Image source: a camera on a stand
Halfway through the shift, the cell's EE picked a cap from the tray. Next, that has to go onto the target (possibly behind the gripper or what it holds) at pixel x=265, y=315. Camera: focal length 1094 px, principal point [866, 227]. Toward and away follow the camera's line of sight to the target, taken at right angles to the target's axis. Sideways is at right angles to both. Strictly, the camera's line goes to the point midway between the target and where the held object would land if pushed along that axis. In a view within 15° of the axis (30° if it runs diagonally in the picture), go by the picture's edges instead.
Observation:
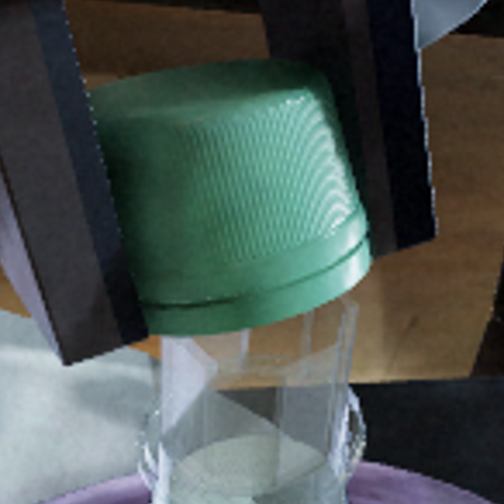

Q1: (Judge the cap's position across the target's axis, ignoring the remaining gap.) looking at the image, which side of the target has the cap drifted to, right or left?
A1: left

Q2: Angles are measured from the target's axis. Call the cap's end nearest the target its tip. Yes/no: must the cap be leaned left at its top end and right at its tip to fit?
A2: no

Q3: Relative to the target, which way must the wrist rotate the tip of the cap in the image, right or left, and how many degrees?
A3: Left, 16 degrees

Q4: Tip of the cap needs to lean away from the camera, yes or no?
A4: Yes

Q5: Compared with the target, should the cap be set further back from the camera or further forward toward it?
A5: Further back

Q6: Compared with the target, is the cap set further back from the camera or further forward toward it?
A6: Further forward

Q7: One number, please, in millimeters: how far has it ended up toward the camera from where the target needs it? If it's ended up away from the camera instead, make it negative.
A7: +3.5 mm
